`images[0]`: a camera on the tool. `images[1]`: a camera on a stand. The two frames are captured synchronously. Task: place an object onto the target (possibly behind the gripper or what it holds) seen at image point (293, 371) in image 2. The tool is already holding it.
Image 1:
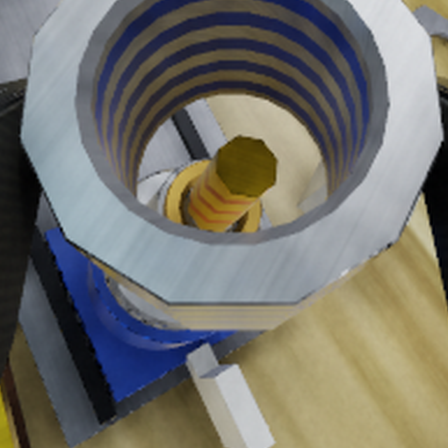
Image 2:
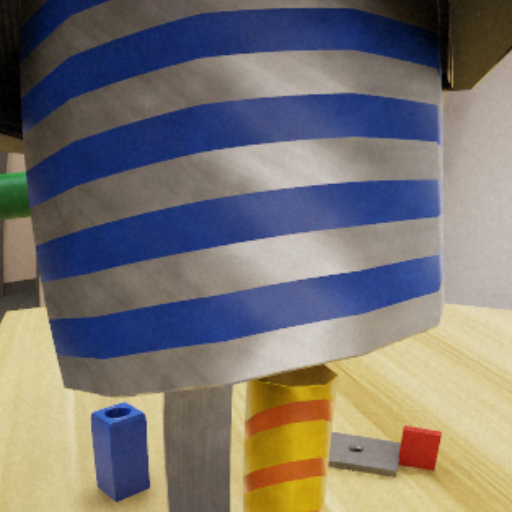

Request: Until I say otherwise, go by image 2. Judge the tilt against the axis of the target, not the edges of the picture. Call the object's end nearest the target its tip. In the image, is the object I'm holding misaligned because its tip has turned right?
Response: Yes
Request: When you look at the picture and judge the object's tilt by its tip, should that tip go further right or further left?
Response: The tip should go further left.
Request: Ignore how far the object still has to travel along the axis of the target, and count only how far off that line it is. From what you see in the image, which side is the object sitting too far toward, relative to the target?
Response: The left
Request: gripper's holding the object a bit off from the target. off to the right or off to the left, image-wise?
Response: to the left
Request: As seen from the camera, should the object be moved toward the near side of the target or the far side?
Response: far
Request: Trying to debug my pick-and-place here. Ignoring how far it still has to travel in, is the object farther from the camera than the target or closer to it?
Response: Closer
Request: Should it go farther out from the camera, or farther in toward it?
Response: Farther out from the camera, 3.9 mm.
